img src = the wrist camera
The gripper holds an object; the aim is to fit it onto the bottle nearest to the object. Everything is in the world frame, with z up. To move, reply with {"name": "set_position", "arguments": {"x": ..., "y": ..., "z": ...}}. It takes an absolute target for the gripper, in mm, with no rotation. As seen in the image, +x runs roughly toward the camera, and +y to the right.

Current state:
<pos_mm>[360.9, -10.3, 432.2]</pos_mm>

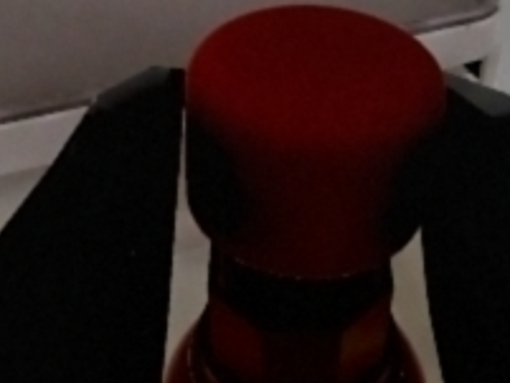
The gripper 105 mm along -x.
{"name": "set_position", "arguments": {"x": 255.9, "y": -10.3, "z": 432.2}}
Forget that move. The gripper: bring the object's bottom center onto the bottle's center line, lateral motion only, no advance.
{"name": "set_position", "arguments": {"x": 366.3, "y": -11.0, "z": 432.2}}
